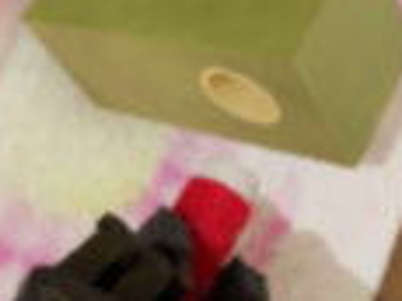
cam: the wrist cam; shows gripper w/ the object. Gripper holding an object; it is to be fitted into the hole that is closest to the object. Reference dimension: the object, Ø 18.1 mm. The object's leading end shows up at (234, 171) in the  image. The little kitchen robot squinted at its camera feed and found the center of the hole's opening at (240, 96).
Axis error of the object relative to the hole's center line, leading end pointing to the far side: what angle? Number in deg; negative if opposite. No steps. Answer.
0

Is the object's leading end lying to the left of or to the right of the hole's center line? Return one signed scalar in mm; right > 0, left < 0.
8.4

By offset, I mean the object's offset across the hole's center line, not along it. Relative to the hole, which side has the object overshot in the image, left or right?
Right

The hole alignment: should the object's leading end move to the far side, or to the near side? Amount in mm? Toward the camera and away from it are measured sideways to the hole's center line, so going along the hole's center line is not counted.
4.6 mm to the near side

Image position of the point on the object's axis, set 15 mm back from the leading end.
(205, 221)

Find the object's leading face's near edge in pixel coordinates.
(240, 162)

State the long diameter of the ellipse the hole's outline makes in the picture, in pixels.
74

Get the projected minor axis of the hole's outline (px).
30

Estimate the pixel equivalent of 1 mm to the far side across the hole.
1.6

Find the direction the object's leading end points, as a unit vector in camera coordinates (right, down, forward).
[0.53, -0.76, 0.36]

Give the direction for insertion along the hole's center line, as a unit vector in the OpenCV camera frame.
[0.54, -0.76, 0.36]

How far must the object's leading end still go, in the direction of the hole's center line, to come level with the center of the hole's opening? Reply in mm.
16.2 mm

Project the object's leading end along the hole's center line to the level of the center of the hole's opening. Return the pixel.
(264, 119)

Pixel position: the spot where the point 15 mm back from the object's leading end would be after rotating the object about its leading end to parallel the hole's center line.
(205, 221)
